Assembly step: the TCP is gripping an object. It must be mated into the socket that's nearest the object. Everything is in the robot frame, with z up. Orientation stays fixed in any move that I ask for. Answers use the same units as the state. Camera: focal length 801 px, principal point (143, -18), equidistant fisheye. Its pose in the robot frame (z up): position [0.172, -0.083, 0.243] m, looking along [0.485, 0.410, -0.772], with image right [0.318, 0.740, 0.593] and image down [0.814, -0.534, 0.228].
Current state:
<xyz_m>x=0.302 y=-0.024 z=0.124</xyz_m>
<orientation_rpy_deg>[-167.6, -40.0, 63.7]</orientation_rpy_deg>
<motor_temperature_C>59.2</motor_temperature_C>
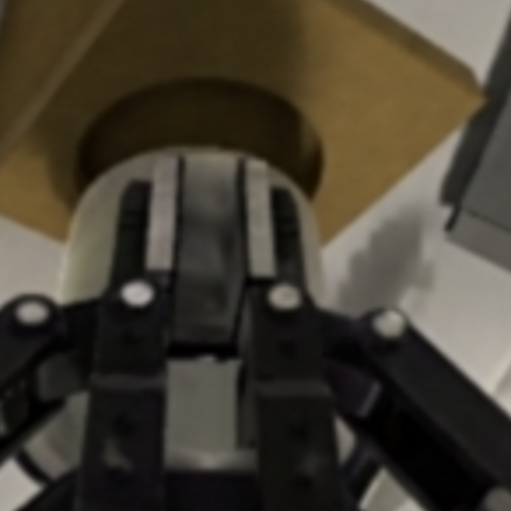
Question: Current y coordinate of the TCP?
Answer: -0.024

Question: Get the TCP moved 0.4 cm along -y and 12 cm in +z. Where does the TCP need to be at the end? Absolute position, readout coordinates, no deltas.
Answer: x=0.302 y=-0.028 z=0.244
